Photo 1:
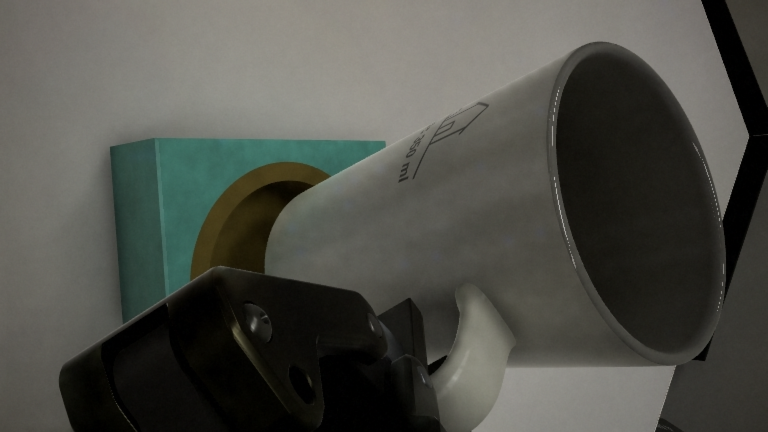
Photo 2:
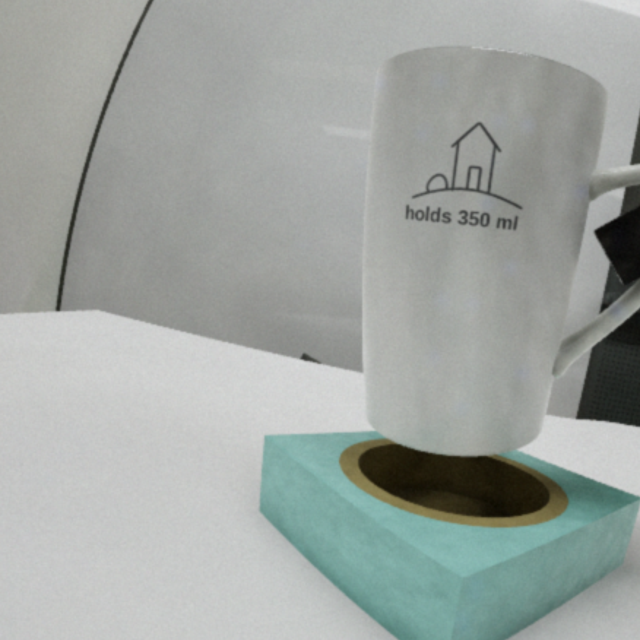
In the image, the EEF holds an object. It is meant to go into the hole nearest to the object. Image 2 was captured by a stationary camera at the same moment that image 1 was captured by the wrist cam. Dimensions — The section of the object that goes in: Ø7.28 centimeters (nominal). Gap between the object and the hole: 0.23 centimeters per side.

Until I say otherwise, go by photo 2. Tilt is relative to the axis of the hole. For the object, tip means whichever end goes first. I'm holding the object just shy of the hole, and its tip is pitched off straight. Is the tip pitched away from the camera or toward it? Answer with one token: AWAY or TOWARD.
AWAY

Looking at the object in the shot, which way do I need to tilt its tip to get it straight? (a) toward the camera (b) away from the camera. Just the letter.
a

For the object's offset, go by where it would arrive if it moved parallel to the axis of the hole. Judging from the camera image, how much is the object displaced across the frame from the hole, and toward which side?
5 mm toward the left

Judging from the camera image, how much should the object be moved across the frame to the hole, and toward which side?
5 mm toward the right

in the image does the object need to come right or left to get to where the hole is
right

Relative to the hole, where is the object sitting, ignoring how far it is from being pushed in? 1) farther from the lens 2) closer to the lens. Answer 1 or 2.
1

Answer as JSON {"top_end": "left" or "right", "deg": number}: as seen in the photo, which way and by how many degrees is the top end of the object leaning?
{"top_end": "left", "deg": 6}

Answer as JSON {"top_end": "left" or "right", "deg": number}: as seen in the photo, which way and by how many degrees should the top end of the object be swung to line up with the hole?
{"top_end": "right", "deg": 6}

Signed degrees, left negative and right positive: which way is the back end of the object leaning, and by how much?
-6°
